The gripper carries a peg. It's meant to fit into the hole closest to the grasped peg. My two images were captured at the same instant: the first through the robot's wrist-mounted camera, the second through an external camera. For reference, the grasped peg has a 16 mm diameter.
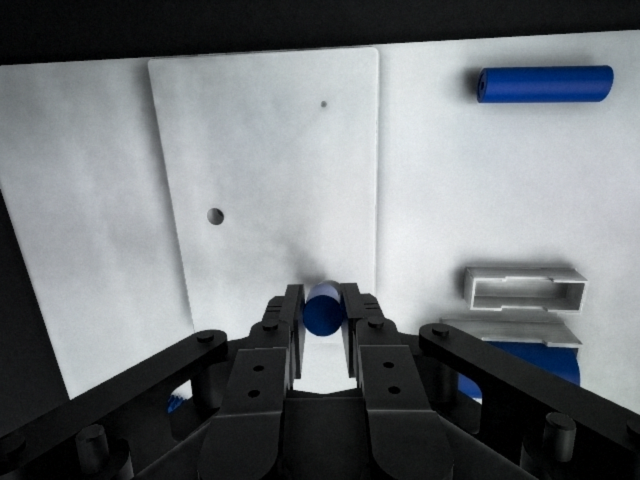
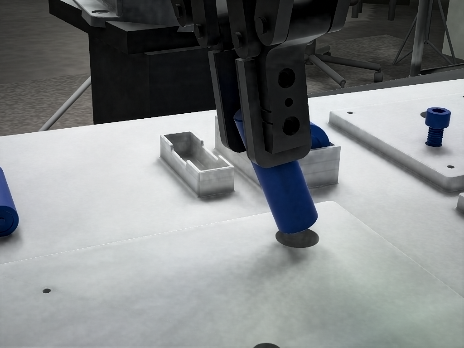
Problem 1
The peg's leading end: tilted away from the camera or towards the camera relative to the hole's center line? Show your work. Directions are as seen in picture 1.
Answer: If it were straight, the peg would be seen about 30° from end-on
It's seen about 8° from end-on
Its back end leans 30 - 8 = 22° towards the camera, so its leading end points away from the camera
So: away

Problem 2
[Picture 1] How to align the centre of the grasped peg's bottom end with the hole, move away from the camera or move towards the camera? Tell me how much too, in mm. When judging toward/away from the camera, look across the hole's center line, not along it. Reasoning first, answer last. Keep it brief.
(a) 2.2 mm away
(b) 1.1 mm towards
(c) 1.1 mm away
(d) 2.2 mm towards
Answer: Picture 1: leading end at [323, 298], hole at [329, 294]
Picture 2: leading end at [298, 221], hole at [297, 236]
Let g be the gap along the axis, d the offset away from picture 1's camera, and s the offset to the right in picture 1
s ≈ -2.8 mm
In picture 1 it looks 2.9 mm out along the axis: 0.48 g + 0.88 d + 0.01 s = 2.9
In picture 2 it looks 5.7 mm out along the axis: 0.88 g + 0.16 d + 0.45 s = 5.7
Solving: g = 8.1 mm, d = -1.1 mm
So: c

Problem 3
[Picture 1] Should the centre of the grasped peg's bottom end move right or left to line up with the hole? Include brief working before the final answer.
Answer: Leading end at [323, 298], hole at [329, 294]
Gap along the axis ≈ 8.1 mm
Pushed straight in, it lands at [324, 291]
Its miss has a component of 5.2 px left
Scale that way ≈ 1.86 px/mm
Offset = 5.2 / 1.86 = 2.8 mm
So: right

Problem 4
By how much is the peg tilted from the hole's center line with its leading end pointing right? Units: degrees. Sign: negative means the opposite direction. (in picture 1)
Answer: -2

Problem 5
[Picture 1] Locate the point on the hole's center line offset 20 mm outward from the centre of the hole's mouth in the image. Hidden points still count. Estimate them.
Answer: [325, 313]

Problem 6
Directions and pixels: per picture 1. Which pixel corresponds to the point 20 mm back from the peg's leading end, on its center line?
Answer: [323, 304]

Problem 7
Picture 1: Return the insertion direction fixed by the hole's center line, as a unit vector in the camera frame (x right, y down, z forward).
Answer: [0.12, -0.34, 0.93]

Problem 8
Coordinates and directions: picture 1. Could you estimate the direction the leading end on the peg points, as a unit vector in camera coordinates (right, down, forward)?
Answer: [0.01, 0.03, 1.00]

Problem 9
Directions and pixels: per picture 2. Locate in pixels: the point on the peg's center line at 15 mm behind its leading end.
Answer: [285, 189]

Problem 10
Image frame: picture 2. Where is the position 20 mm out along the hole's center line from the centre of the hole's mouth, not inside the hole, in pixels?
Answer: [300, 190]

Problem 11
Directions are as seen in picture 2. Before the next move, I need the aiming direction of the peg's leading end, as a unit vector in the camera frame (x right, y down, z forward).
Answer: [0.35, 0.83, 0.43]

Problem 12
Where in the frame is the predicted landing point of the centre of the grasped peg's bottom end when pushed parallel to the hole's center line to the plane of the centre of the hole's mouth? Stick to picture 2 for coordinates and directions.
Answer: [296, 240]

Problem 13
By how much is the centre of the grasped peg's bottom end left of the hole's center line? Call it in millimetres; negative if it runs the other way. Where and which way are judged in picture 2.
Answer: +0.1

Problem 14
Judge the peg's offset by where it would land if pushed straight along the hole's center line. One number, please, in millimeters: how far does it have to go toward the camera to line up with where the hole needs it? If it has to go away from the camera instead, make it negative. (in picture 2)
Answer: -3.0 mm

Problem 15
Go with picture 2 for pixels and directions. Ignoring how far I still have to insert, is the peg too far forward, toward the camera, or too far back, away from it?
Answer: It's too far forward.
